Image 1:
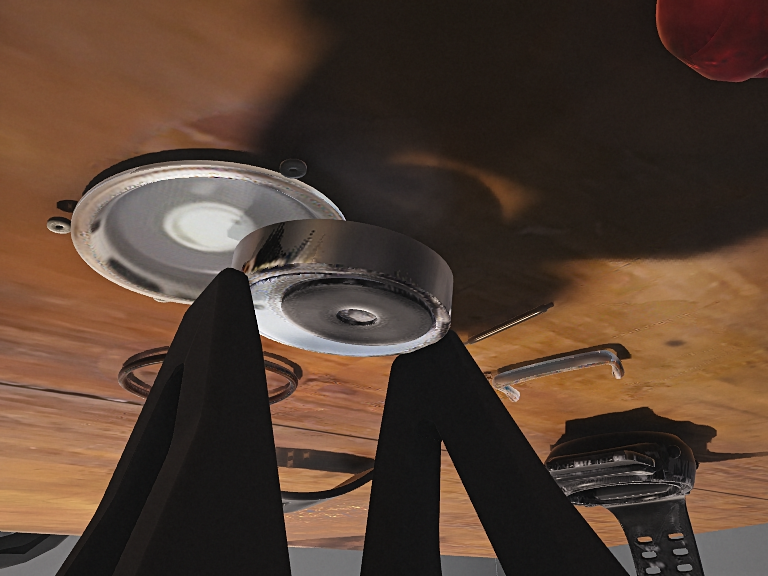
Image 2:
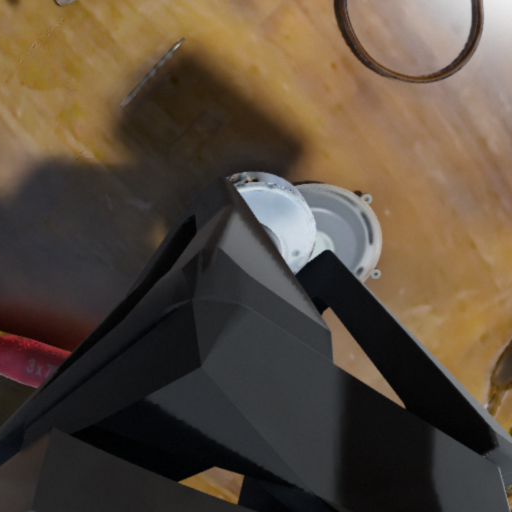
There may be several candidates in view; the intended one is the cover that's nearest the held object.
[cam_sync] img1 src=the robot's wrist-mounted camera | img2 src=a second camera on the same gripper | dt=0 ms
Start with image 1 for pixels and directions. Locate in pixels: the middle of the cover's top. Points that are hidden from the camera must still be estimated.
(213, 235)
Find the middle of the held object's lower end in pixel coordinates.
(343, 274)
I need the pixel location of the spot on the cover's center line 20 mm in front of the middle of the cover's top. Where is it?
(207, 359)
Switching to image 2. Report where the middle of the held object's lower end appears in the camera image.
(250, 229)
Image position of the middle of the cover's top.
(310, 253)
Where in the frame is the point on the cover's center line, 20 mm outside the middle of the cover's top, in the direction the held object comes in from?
(319, 289)
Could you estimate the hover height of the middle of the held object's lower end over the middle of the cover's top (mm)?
3.9
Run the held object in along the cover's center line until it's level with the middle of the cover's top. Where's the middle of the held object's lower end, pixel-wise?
(249, 223)
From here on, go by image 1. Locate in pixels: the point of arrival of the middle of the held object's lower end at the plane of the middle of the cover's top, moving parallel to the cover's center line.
(342, 252)
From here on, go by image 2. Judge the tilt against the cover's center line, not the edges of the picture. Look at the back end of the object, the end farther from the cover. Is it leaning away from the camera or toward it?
Away
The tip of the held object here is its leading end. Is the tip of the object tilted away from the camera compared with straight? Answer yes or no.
no
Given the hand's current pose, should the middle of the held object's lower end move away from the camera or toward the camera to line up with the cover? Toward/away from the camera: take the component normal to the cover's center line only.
Away
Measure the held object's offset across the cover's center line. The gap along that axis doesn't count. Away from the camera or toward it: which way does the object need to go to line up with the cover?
away
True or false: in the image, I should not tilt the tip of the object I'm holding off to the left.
True
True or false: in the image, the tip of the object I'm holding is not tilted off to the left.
False
